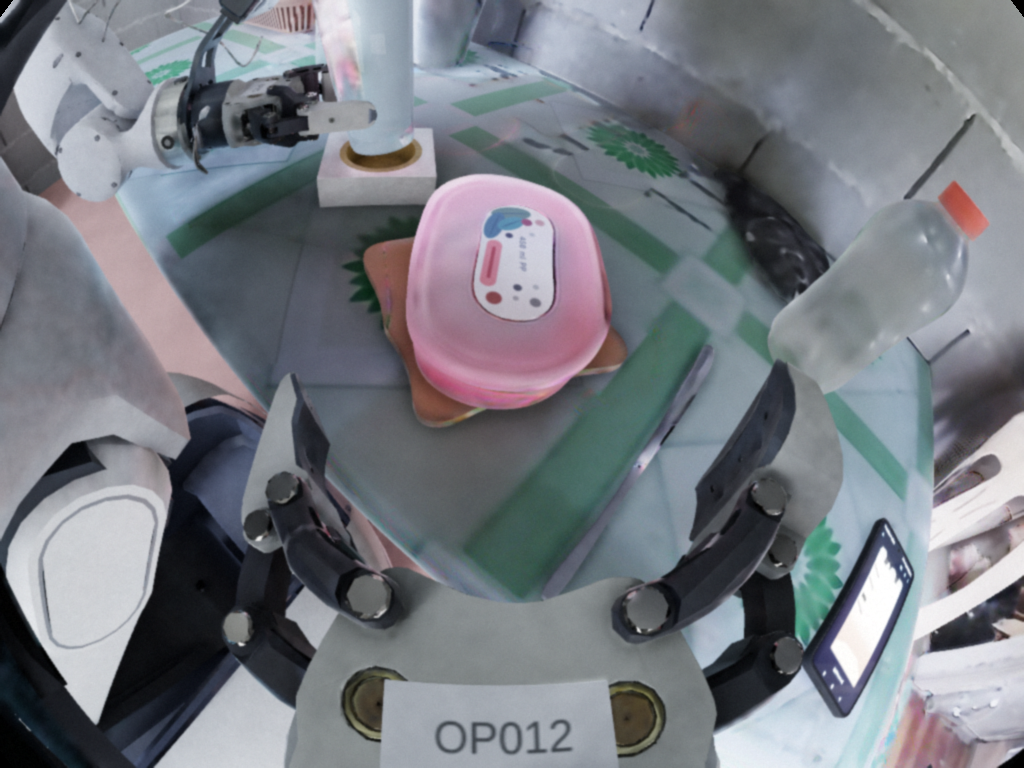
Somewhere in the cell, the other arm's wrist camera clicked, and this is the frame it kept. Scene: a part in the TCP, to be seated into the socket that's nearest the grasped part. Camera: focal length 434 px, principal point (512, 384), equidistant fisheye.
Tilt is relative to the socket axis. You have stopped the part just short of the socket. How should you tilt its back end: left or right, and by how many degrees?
Right, 10°
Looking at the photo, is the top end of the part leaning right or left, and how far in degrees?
Left, 10°
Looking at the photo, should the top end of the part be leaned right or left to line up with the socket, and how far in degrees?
Right, 10°
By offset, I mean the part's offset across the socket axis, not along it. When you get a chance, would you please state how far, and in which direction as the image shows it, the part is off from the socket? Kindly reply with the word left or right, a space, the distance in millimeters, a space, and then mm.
right 1.6 mm
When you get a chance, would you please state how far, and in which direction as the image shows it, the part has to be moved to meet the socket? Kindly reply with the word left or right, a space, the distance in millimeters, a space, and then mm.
left 1.6 mm
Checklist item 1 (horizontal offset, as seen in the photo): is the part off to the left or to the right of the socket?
Right
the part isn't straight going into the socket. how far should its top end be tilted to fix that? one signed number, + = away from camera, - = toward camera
-4°
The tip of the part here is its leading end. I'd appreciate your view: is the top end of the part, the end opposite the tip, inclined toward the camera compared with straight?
No
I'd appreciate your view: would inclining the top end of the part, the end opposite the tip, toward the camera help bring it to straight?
Yes
